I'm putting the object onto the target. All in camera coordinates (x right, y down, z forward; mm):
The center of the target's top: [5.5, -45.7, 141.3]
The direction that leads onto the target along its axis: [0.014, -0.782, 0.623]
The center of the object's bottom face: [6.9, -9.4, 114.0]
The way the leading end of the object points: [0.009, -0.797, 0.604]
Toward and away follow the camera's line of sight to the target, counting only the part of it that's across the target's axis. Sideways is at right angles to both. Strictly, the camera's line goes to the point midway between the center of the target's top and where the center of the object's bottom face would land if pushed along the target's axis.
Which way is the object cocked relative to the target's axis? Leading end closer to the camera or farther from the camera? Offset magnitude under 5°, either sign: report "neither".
neither

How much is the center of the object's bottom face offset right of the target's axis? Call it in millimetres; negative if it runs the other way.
+2

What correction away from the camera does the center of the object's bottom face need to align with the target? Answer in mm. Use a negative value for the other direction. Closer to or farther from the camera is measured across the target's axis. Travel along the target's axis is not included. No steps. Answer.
-1
